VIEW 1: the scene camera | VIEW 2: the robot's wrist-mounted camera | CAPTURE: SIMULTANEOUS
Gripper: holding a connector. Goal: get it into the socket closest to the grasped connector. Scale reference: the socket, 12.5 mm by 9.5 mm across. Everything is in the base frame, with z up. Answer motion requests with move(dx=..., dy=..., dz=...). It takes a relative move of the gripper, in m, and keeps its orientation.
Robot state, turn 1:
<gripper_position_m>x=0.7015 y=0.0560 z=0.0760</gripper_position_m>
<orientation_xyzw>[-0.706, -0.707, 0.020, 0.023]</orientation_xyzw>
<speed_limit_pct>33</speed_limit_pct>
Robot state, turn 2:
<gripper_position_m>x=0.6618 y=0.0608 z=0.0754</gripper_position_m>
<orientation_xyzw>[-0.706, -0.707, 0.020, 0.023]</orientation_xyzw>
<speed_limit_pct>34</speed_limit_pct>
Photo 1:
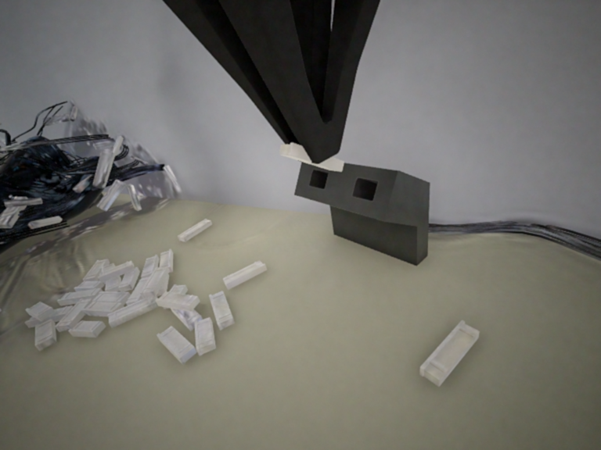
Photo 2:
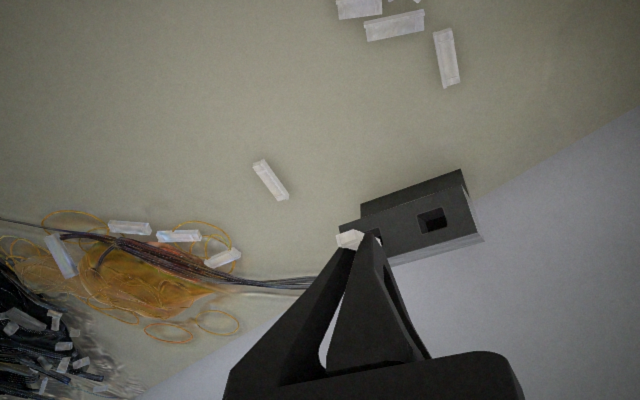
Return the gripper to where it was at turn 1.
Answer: move(dx=0.0397, dy=-0.0048, dz=0.0006)
